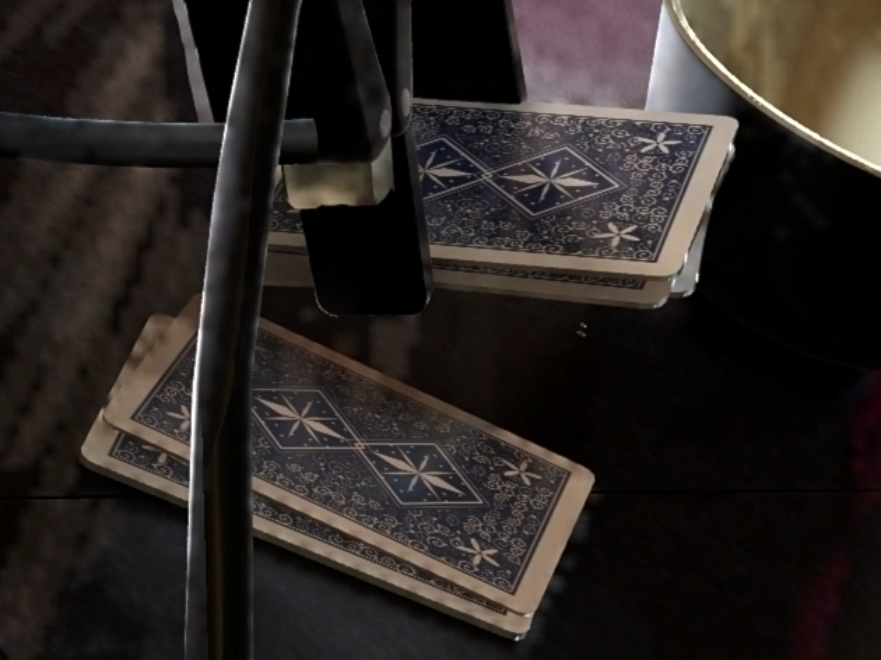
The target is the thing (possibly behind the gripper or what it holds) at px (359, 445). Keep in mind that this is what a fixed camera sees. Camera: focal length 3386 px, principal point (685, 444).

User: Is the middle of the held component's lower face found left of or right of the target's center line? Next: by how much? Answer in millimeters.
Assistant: right, 4.0 mm
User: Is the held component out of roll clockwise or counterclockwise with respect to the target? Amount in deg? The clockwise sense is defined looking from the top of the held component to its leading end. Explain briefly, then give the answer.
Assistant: Across its leading end, its midline runs from (255, 193) to (715, 224)
Matched to the target, that would run from (257, 191) to (714, 226)
So it's rolled about 1° counterclockwise
Answer: counterclockwise, 1 deg
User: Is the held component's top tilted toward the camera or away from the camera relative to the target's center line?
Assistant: toward
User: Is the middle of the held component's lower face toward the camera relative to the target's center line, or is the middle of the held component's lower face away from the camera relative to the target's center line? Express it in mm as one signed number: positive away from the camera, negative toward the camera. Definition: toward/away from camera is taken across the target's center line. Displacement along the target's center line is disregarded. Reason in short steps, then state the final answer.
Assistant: Leading end at (483, 208), target at (359, 445)
Gap along the axis ≈ 46.2 mm
Pushed straight on, it lands at (400, 400)
Its miss has a component of 57.6 px away from the camera
Scale that way ≈ 2.42 px/mm
Offset = 57.6 / 2.42 = 23.8 mm
Answer: 23.8
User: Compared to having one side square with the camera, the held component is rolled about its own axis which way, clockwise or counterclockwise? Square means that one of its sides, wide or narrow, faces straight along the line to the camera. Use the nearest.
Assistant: clockwise
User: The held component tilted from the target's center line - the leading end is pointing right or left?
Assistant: right
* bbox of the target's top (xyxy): [96, 286, 599, 618]
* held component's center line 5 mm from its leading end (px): (481, 186)
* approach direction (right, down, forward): [-0.39, 0.80, 0.45]
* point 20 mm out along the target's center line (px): (395, 362)
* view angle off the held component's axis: 60 deg
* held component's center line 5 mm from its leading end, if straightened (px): (492, 187)
